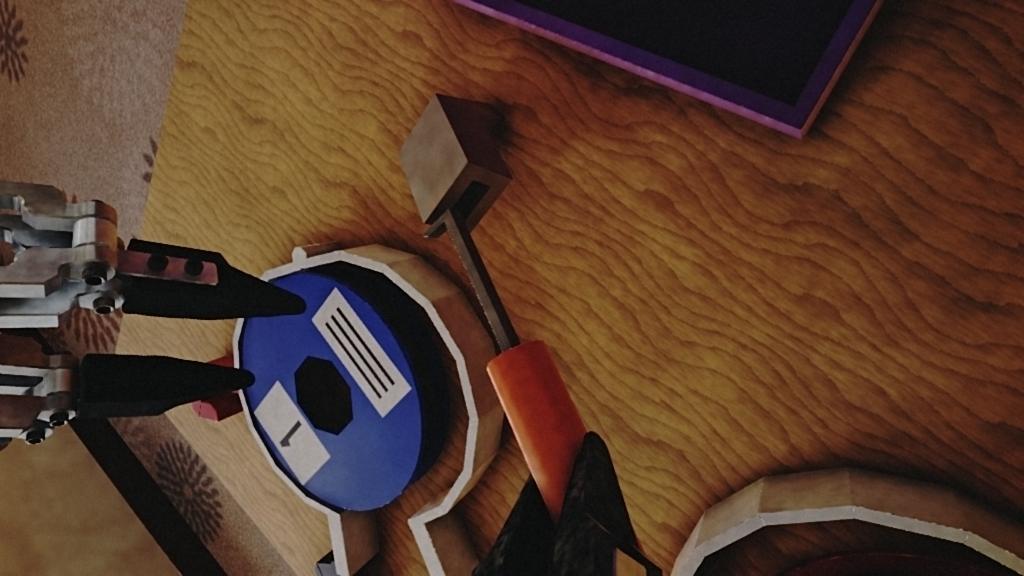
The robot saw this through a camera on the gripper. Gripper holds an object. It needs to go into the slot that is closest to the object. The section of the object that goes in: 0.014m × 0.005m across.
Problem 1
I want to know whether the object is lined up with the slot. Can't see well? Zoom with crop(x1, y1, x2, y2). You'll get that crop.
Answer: crop(330, 140, 600, 410)
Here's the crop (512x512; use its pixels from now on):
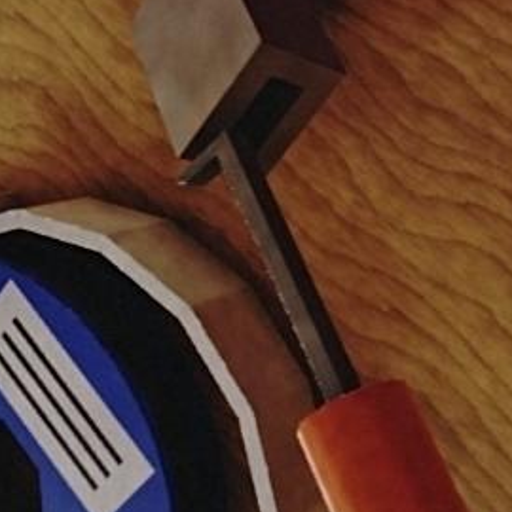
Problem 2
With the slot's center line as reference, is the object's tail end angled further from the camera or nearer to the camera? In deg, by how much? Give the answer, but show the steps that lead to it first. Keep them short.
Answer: Leading end at x=208, y=155
50 mm back along its center line: x=327, y=421
If it were straight, that would be at x=304, y=397
The difference has a component of 41.6 px further from the camera
At about 3.22 px/mm, that's 41.6 / 3.22 = 12.9 mm
Its tail end leans asin(12.9 / 50) = 15° that way, so its leading end points nearer to the camera
So: 15 degrees further
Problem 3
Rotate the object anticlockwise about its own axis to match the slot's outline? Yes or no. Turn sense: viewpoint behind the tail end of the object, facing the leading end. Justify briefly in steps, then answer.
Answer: Across its leading end, its midline runs from x=183, y=178 to x=235, y=130
Matched to the slot, that would run from x=186, y=179 to x=232, y=130
So it's rolled about 6° clockwise
So: yes
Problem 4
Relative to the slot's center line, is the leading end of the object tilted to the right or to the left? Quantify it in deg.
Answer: 2 degrees left
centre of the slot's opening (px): x=262, y=117
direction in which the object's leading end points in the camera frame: [-0.41, -0.85, 0.33]
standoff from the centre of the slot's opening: 5.5 mm
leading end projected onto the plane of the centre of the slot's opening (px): x=200, y=133
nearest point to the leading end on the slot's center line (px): x=271, y=138
